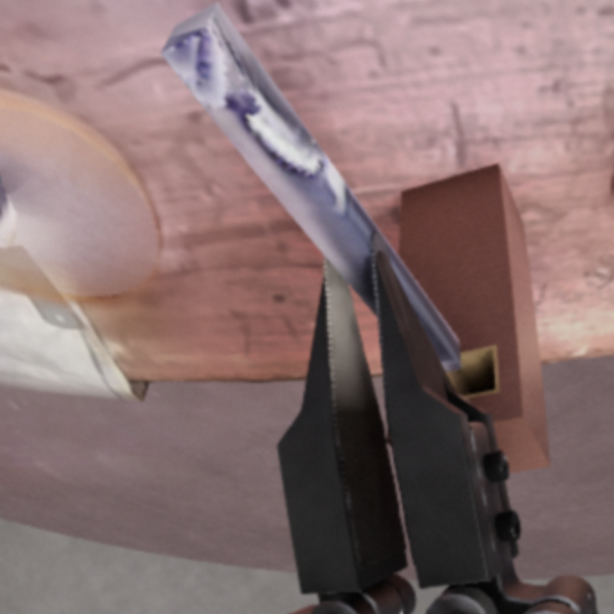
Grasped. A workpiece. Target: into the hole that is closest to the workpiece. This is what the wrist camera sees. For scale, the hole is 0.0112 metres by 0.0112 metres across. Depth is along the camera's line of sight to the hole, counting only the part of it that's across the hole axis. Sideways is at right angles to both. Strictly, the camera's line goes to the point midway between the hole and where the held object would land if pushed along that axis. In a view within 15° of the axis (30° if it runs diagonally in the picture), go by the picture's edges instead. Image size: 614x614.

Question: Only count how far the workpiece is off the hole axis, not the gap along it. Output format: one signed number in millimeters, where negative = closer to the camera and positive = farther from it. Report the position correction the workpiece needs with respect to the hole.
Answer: -5

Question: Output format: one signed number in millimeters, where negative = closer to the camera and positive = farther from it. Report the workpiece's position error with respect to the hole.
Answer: 5

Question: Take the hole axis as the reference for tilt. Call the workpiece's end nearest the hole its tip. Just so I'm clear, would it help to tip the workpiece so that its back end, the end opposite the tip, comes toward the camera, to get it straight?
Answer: No

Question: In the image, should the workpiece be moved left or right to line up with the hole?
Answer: Right

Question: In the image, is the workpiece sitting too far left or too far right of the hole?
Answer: Left

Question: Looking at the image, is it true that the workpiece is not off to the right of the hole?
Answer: Yes

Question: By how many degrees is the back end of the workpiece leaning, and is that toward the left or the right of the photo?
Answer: 3°, toward the left.

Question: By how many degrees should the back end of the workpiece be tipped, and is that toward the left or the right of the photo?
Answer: 3°, toward the right.

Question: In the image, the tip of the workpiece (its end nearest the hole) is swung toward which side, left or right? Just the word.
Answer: right
